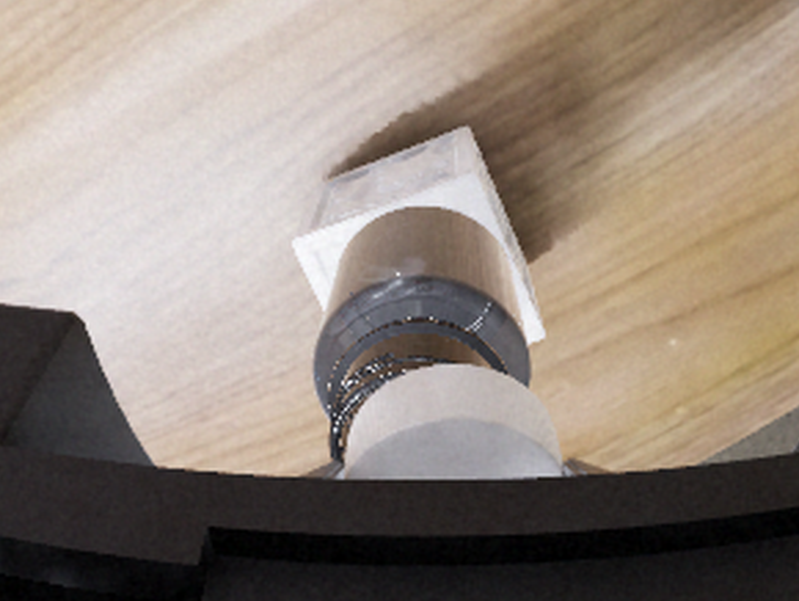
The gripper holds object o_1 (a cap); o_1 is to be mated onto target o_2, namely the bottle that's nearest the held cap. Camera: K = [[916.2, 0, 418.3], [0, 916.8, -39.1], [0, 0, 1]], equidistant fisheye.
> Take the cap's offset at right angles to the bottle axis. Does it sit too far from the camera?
No.
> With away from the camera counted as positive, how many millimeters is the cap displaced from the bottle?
-2.1 mm
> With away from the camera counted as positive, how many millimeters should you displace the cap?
2.1 mm
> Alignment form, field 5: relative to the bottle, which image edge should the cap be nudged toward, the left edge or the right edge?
Left edge
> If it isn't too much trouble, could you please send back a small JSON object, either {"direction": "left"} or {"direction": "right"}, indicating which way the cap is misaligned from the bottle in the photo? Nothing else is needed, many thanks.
{"direction": "right"}
